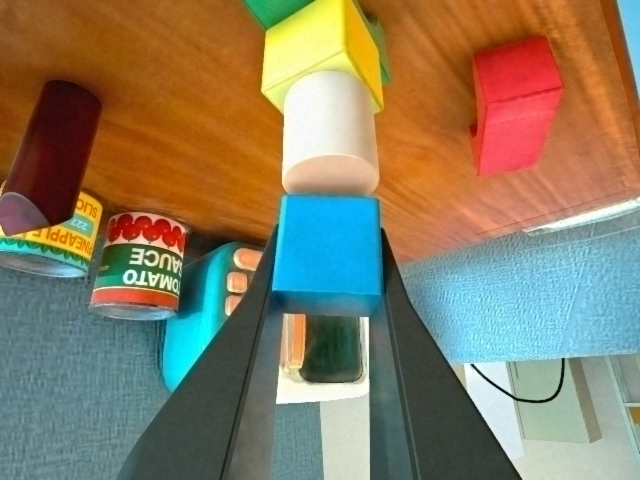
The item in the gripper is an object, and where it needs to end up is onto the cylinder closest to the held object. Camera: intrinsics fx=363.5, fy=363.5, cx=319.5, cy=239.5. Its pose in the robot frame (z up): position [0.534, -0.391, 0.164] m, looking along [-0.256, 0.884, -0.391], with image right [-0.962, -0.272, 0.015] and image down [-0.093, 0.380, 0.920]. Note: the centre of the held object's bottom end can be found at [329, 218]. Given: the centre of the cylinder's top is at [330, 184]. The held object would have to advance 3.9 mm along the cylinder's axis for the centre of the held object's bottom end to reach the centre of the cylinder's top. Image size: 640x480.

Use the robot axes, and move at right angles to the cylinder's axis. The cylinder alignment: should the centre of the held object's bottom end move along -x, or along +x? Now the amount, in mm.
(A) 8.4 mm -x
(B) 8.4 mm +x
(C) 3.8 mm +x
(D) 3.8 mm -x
C

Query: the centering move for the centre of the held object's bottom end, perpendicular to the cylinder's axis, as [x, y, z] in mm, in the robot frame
[3.8, -14.1, 0.0]

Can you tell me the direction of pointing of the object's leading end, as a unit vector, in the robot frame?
[-0.06, 0.00, -1.00]

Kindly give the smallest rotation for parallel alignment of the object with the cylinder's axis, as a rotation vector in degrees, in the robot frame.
[0, -3, 0]

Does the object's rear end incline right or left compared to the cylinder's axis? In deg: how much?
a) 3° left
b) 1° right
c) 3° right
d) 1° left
a

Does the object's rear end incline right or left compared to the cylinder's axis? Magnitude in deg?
3° left

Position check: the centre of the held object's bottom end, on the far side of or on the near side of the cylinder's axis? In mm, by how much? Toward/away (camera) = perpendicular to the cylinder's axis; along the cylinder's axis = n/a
14.6 mm to the far side

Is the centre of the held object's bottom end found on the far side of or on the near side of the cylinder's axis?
far side
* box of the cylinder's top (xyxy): [282, 154, 379, 207]
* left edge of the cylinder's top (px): [282, 185]
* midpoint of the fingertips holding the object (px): [332, 238]
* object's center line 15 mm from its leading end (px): [327, 261]
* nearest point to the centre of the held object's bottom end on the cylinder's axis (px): [331, 195]
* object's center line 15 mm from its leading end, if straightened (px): [330, 261]
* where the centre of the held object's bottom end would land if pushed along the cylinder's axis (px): [329, 207]
